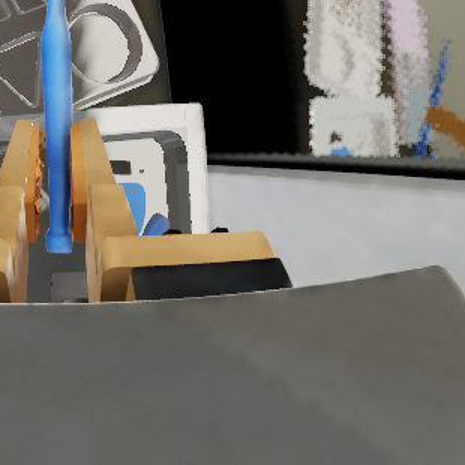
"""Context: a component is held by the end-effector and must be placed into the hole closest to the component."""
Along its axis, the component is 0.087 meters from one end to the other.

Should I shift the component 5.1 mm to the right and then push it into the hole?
Not yet. Tilt the component's back end 9° further from the camera, pivoting on its leading end. Then make that move, and push it straight in.

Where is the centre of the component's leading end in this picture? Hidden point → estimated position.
[59, 253]

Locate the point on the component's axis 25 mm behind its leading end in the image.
[57, 185]

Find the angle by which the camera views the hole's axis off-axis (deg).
54

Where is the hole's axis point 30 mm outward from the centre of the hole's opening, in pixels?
[74, 225]

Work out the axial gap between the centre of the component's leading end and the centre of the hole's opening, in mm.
20.4

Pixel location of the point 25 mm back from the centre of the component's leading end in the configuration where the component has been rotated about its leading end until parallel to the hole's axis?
[55, 180]

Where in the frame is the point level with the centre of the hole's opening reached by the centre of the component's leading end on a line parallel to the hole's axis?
[62, 303]
